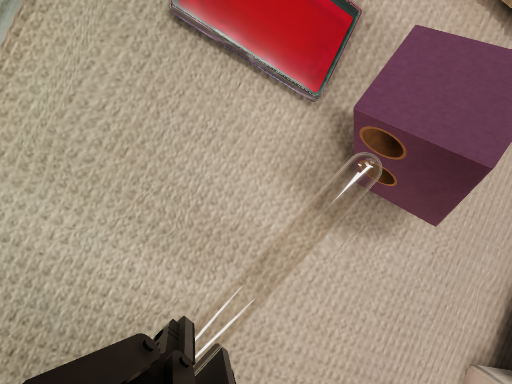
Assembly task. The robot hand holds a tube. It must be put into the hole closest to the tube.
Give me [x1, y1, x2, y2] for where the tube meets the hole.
[240, 100, 440, 300]
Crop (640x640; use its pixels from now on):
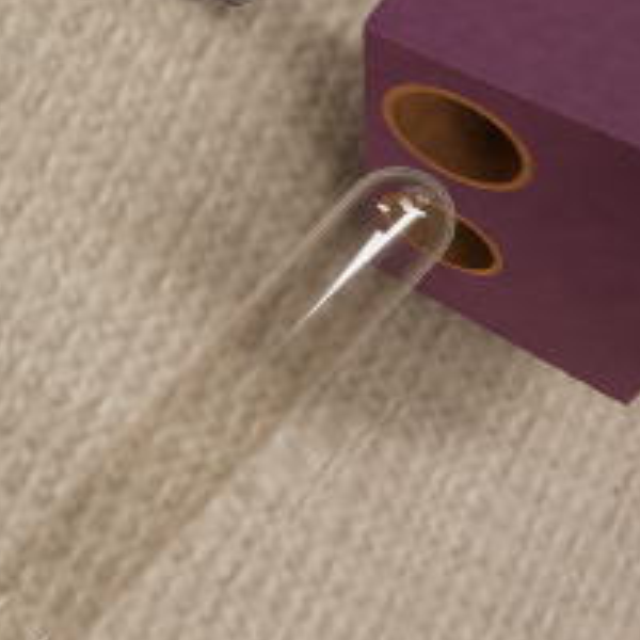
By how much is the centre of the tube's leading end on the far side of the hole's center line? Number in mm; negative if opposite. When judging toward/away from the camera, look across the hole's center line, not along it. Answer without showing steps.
6.3
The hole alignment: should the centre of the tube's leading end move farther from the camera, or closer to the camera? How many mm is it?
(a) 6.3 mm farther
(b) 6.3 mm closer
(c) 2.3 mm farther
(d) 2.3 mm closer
b
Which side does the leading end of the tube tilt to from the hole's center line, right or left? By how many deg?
Right, 7°
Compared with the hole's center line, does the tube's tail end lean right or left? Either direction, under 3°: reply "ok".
Left
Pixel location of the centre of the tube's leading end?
(432, 184)
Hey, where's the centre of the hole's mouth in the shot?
(454, 139)
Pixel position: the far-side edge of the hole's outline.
(436, 164)
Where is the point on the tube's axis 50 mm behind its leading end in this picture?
(246, 380)
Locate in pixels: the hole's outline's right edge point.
(518, 177)
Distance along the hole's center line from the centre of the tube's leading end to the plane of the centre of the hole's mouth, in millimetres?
6.5 mm
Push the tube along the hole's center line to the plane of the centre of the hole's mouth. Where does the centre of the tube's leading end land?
(452, 156)
